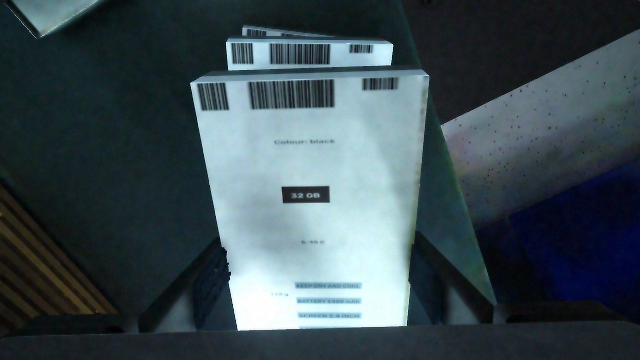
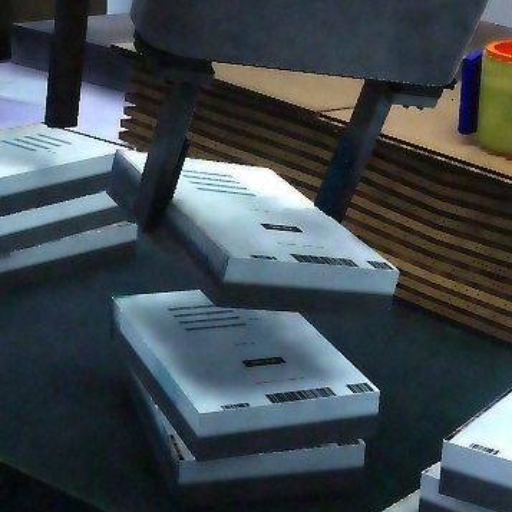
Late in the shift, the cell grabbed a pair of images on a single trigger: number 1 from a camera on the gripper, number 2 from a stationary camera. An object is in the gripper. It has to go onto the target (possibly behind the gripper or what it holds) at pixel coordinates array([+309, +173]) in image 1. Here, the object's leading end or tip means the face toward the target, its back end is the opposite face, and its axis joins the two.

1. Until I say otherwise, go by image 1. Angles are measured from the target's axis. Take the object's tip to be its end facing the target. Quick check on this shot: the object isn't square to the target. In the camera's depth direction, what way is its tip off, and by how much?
Away from the camera, 5°
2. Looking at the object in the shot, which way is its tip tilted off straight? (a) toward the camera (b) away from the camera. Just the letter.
b
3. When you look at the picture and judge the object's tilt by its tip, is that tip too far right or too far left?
The tip is too far right.
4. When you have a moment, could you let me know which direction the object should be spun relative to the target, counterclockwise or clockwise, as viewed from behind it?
Clockwise
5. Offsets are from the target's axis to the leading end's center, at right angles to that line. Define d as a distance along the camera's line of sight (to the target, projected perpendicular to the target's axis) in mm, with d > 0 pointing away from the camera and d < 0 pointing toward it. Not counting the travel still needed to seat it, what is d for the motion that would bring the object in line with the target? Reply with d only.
-3.4
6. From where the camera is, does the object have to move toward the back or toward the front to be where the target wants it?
front
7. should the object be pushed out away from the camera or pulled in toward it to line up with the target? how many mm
pulled in toward the camera, 3.4 mm
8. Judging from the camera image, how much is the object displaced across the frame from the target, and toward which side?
0.9 mm toward the left
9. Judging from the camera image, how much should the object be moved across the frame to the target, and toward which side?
0.9 mm toward the right
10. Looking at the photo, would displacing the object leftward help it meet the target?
No
